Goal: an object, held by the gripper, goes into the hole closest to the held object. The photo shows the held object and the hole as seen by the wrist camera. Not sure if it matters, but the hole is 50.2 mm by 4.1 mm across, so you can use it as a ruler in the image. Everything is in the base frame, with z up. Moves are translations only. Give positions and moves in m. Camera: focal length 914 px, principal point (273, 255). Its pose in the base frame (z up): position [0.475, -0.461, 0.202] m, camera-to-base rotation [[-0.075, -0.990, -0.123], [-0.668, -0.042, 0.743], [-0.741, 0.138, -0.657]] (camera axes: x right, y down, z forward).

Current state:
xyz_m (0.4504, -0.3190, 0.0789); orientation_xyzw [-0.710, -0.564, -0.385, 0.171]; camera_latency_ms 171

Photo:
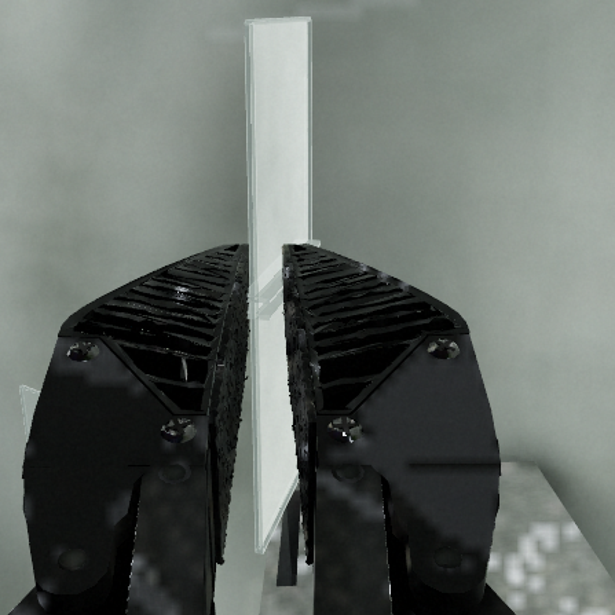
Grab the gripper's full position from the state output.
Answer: (0.4504, -0.3190, 0.0789)
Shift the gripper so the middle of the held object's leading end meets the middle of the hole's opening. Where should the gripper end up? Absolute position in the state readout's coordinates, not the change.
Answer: (0.4444, -0.3230, 0.0821)
